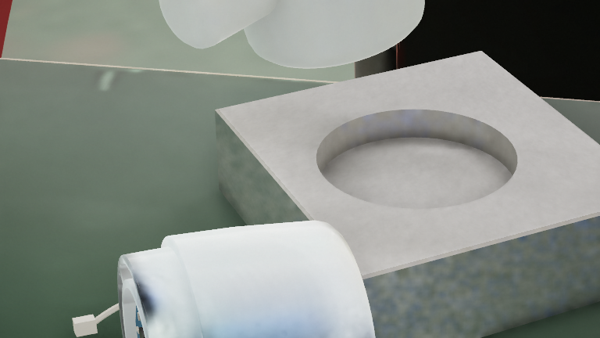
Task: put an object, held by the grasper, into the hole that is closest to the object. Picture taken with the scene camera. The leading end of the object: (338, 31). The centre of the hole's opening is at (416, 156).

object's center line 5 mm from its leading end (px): (334, 16)
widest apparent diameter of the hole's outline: 201 px
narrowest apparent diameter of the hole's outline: 99 px
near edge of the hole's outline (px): (418, 208)
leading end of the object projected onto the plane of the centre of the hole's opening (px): (339, 123)

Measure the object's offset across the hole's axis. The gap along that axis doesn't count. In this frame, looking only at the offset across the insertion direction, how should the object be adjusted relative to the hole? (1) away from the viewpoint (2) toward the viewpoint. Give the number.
2

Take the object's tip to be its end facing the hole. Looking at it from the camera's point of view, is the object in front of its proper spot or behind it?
behind

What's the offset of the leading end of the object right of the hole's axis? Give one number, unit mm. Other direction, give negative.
-24

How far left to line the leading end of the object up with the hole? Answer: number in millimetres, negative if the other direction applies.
-24
